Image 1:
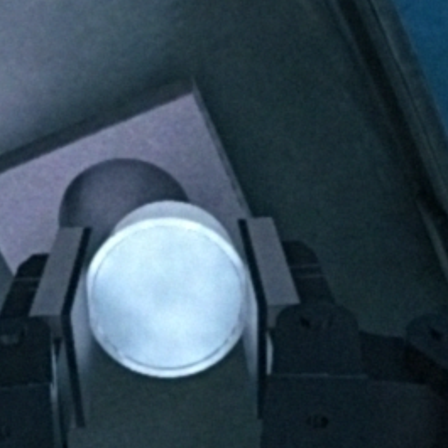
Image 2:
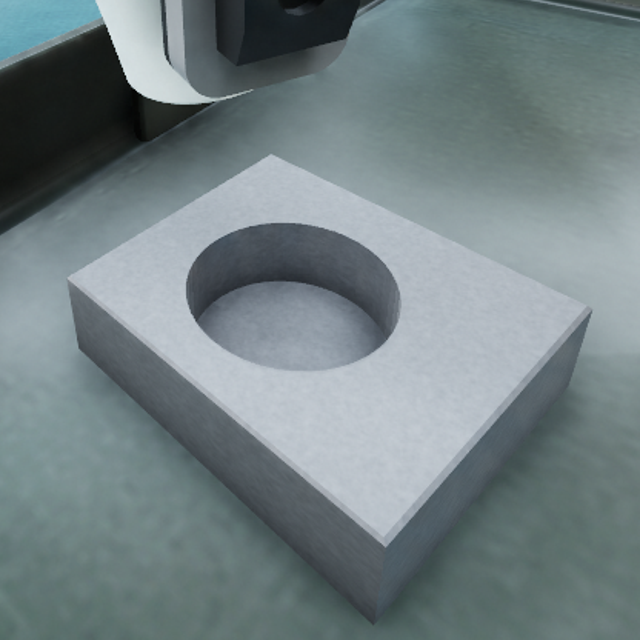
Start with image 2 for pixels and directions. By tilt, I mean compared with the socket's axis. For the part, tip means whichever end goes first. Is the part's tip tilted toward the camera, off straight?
No.
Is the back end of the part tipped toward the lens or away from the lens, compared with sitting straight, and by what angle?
Toward the lens, 6°
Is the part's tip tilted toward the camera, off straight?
No.
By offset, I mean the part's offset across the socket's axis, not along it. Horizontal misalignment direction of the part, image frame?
left
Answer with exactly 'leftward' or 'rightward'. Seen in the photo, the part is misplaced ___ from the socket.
leftward
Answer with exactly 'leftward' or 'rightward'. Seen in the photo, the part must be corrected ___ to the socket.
rightward
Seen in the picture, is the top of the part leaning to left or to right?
left
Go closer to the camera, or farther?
Closer.
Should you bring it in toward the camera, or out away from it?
In toward the camera
